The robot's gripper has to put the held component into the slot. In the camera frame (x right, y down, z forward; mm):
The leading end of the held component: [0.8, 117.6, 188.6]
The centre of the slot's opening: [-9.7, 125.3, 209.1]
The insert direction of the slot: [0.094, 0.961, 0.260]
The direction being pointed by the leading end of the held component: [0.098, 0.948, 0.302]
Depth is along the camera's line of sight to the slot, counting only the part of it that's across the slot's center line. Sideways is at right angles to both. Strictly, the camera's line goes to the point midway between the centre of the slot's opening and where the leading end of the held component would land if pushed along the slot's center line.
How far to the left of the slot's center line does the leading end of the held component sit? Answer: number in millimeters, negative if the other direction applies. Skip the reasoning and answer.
-9.4
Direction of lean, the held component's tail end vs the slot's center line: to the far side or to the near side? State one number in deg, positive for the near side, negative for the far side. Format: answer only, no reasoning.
2
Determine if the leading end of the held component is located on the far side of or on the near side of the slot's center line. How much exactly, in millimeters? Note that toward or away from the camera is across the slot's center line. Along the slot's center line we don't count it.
near side, 19.1 mm
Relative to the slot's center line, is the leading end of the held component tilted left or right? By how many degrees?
right, 1 degree
